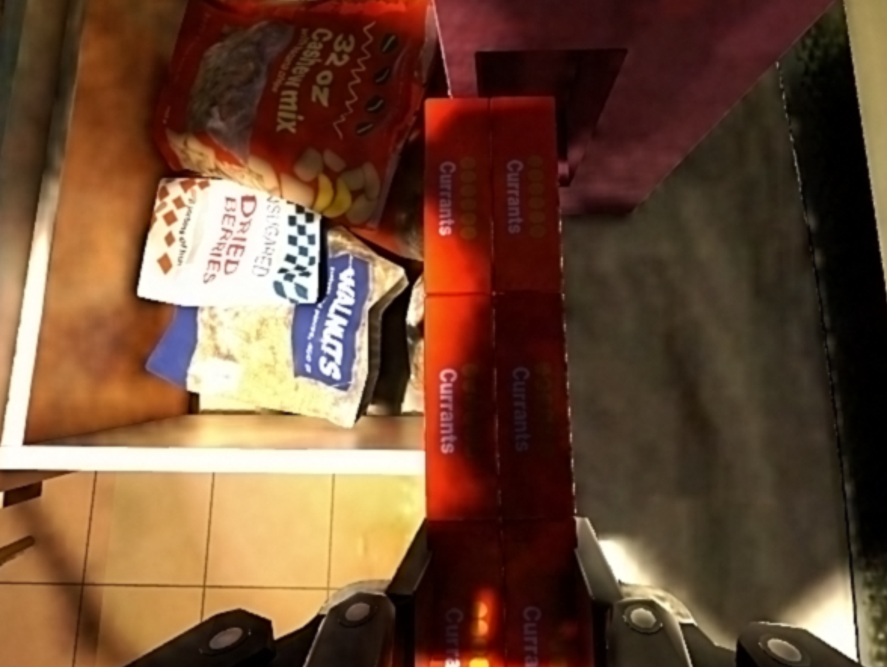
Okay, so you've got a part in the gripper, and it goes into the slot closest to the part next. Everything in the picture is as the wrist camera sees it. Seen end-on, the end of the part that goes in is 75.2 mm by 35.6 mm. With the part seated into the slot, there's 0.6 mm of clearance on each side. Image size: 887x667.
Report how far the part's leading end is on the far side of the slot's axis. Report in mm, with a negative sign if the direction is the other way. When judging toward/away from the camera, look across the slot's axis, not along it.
+11.4
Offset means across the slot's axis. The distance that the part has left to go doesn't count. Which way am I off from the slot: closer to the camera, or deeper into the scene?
Deeper into the scene.
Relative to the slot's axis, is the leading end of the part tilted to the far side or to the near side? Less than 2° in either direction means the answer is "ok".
ok
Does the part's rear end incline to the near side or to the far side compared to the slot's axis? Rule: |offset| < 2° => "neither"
neither
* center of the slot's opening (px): [536, 139]
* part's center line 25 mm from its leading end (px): [494, 230]
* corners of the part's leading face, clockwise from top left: [424, 97], [555, 93], [532, 203], [456, 205]
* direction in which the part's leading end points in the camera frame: [-0.03, -0.99, 0.12]
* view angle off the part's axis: 62°
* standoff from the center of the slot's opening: 2.2 mm
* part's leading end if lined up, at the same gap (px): [536, 145]
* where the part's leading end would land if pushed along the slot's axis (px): [492, 158]
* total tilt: 0°
